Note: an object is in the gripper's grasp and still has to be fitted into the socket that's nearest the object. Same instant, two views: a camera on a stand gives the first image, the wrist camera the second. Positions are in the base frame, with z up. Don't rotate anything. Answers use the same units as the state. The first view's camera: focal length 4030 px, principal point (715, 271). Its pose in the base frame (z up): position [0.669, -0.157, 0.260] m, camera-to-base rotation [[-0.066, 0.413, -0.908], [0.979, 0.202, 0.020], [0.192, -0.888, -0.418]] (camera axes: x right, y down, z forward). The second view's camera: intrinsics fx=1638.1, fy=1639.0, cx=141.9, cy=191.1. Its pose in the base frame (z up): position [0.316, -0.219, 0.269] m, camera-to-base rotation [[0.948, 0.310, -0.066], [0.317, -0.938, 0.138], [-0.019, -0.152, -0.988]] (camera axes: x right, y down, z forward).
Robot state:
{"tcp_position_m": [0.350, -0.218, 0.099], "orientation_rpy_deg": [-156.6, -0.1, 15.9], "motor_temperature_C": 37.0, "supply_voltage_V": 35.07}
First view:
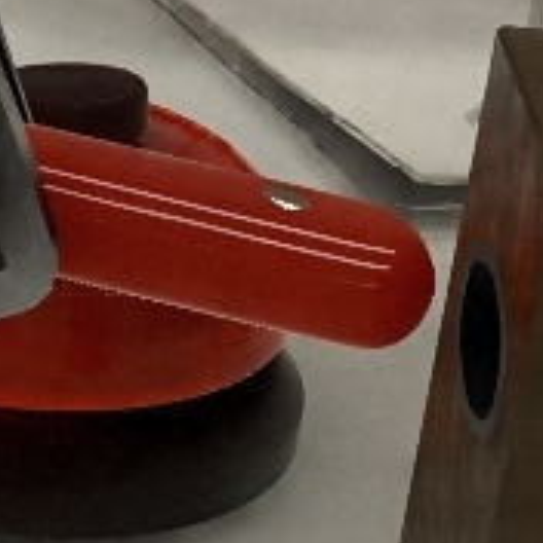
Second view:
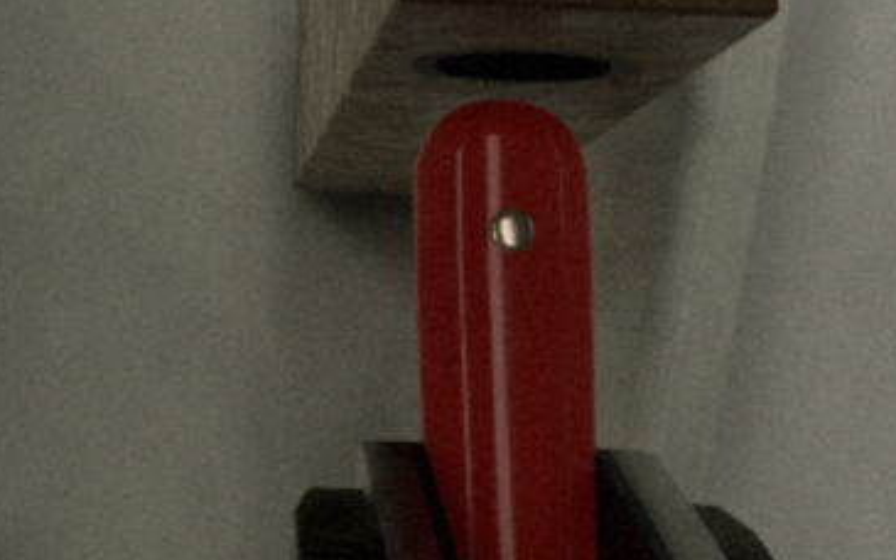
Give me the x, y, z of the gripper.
[0.350, -0.218, 0.099]

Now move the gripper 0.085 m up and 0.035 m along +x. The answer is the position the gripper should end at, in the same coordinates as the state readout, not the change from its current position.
[0.385, -0.218, 0.184]
